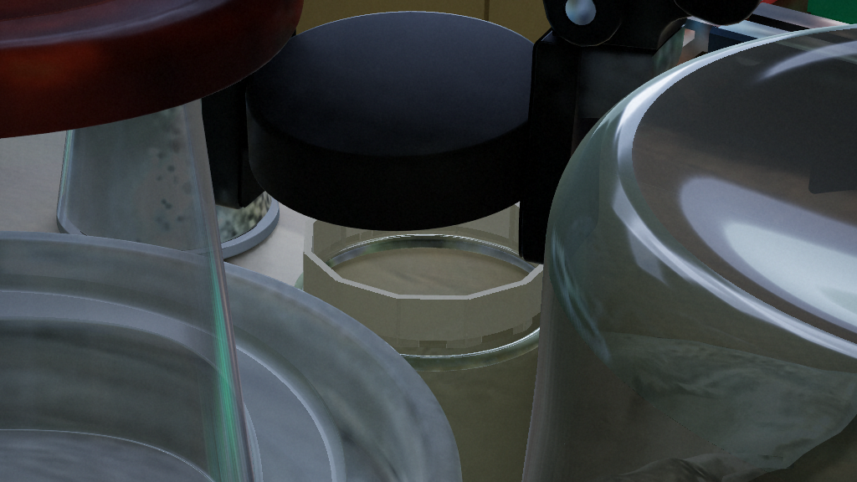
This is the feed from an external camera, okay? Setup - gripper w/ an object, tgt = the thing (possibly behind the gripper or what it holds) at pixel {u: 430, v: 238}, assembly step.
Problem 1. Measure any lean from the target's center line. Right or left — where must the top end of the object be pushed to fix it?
It must be pushed to the right.

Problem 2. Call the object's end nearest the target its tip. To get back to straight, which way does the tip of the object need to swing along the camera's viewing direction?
Toward the camera

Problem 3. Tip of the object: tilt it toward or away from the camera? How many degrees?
Toward, 7°

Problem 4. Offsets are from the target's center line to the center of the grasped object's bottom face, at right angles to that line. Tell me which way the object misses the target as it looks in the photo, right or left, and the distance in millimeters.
Left, 5 millimeters

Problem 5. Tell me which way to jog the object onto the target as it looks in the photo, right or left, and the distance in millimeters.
Right, 5 millimeters

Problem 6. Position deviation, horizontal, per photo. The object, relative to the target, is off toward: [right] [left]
Left

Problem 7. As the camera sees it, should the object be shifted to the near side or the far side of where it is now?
the far side

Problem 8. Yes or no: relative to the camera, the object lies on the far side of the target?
No

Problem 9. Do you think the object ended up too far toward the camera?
Yes
